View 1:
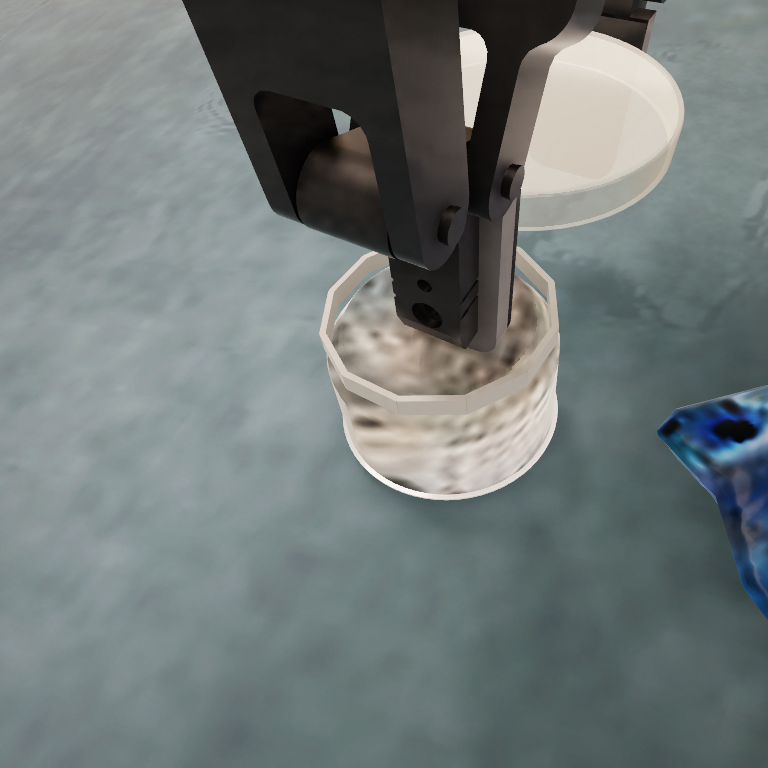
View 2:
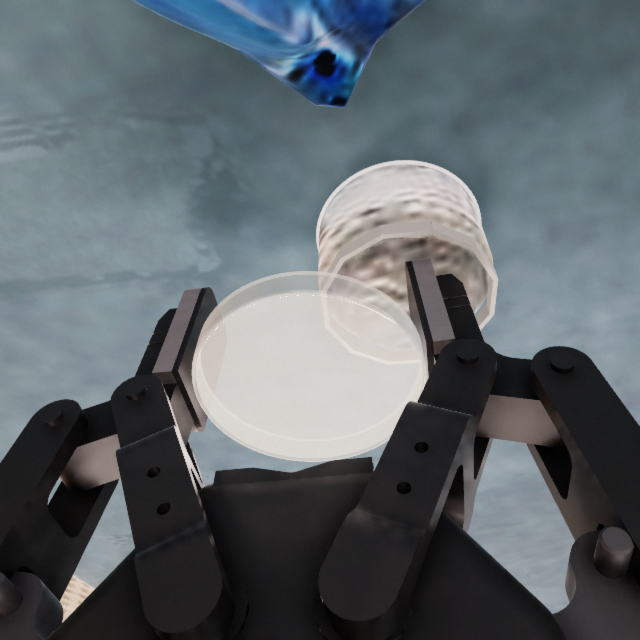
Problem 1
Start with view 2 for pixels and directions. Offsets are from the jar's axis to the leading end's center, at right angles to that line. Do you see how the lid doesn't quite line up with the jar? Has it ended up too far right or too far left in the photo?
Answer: It's ended up too far left.
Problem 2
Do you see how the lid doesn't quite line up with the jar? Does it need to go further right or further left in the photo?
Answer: It needs to go further right.
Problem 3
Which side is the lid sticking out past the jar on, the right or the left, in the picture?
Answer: left
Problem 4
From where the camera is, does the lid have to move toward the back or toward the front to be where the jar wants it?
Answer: back
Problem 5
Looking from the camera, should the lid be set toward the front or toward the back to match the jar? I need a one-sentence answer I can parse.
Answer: It should be set toward the back.
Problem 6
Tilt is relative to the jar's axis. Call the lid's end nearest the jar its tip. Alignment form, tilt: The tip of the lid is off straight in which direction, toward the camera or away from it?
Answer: The tip is off straight by 5° away from the camera.
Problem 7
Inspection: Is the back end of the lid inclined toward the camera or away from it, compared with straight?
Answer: The back end is inclined 5° toward the camera.
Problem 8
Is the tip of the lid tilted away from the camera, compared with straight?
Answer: Yes
